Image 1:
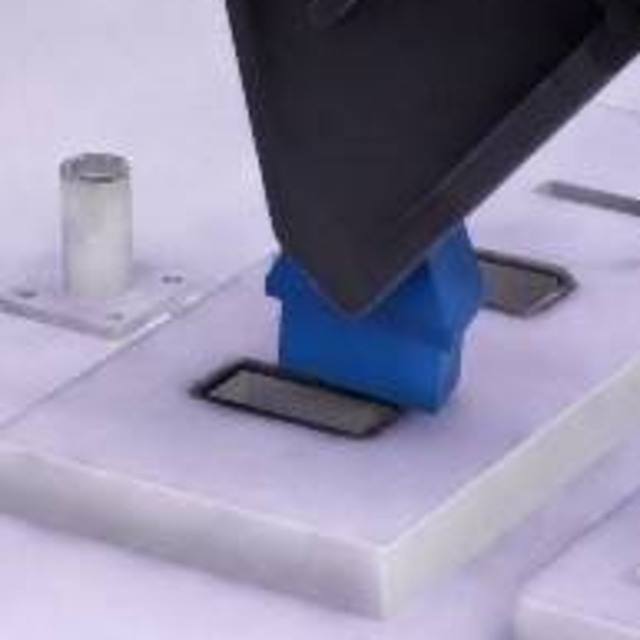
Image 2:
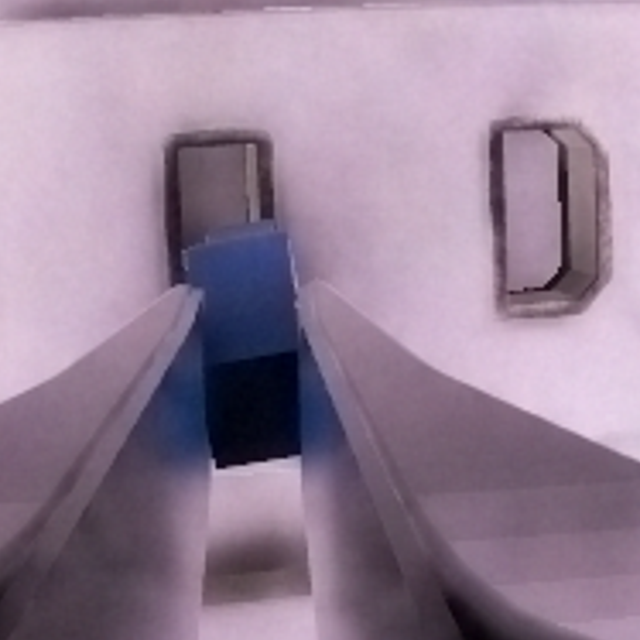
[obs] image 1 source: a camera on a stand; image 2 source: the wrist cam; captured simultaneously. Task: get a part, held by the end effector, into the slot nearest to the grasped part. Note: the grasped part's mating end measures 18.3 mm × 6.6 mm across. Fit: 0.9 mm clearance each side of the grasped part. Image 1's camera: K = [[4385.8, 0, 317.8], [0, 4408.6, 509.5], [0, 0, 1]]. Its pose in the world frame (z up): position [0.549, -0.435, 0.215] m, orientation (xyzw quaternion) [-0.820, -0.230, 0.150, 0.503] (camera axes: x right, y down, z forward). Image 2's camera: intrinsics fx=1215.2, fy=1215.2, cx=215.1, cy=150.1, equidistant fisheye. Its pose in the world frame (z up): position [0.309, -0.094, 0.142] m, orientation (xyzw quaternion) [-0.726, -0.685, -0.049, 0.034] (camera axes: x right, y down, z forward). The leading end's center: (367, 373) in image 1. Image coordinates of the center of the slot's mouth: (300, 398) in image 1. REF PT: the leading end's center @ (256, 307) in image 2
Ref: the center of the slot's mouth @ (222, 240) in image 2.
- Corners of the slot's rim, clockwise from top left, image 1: (198, 393), (242, 363), (402, 404), (360, 434)
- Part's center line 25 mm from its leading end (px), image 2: (257, 405)
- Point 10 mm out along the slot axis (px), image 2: (235, 250)
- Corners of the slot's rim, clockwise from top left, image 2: (176, 147), (257, 142), (267, 332), (187, 338)
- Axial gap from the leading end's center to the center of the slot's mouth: 3 mm
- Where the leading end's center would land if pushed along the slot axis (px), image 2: (251, 302)
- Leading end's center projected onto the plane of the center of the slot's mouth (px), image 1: (368, 402)
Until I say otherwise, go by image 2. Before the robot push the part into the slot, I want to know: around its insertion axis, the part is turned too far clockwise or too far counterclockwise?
Too far counterclockwise
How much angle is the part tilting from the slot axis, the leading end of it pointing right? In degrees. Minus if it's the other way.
8
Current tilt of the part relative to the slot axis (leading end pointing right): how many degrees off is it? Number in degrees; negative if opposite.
8
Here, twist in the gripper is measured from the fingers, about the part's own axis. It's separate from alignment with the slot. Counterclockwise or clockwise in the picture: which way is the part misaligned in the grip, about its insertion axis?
counterclockwise
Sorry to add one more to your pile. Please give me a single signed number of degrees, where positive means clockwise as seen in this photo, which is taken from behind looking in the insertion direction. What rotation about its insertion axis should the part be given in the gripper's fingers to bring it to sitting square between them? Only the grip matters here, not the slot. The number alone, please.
9
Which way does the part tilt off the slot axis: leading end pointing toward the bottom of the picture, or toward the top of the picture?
Up
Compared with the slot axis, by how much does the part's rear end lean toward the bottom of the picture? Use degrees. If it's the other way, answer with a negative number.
11
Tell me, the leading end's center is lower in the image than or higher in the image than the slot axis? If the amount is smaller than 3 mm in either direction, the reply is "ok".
Lower
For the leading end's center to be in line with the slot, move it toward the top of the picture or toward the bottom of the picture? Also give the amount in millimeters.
Up, 7 mm
